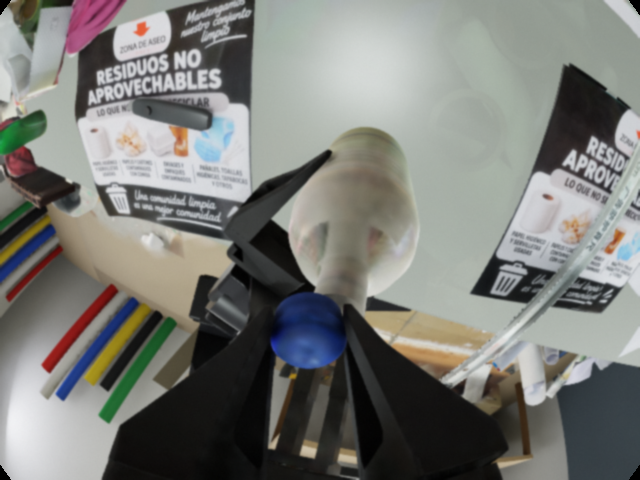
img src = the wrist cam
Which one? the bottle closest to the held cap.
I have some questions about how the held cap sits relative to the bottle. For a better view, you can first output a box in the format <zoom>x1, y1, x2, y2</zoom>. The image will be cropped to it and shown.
<zoom>240, 230, 420, 410</zoom>
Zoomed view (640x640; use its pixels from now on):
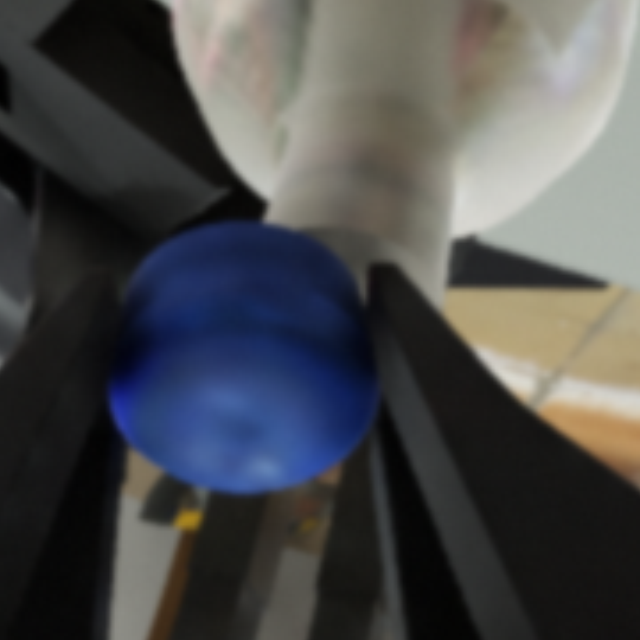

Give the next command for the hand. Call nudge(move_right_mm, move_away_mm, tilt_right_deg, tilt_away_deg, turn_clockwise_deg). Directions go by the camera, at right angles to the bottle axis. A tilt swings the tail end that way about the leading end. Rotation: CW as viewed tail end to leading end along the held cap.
nudge(10.6, 1.0, -11, 20, 0)

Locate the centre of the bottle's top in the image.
[344, 293]

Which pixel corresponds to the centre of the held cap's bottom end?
[243, 324]

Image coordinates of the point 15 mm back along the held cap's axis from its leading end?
[244, 410]

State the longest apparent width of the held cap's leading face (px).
243 px

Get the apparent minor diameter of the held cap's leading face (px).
193 px

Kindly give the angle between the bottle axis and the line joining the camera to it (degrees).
52 degrees

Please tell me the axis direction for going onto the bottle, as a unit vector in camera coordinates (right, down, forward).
[0.21, -0.58, 0.78]

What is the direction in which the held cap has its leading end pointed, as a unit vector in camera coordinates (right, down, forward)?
[-0.04, -0.33, 0.94]

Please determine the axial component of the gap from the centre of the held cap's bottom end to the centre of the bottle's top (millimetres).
8.9 mm

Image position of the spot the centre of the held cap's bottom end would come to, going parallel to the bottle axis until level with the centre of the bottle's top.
[261, 267]
